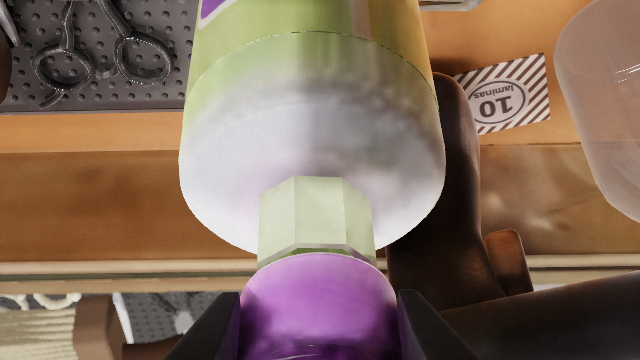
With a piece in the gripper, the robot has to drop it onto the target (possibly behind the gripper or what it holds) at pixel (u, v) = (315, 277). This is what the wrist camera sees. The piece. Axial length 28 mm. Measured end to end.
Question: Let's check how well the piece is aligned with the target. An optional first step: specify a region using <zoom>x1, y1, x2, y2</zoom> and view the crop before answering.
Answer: <zoom>200, 130, 430, 360</zoom>
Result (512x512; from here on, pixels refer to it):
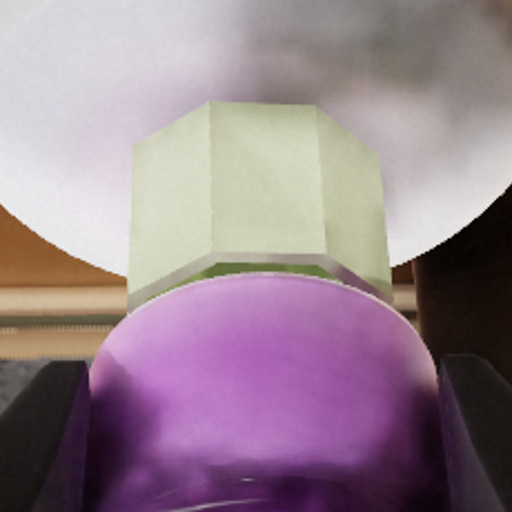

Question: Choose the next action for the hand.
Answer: Swing the piece's tail end 7° farther from the camera, pivoting on its leading end. Shift the piece 1.6 mm closer to the camera. Then guide it straight on.
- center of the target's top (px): [257, 328]
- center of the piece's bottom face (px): [261, 381]
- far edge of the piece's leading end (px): [264, 482]
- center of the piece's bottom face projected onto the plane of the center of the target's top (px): [260, 338]
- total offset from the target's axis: 1.6 mm
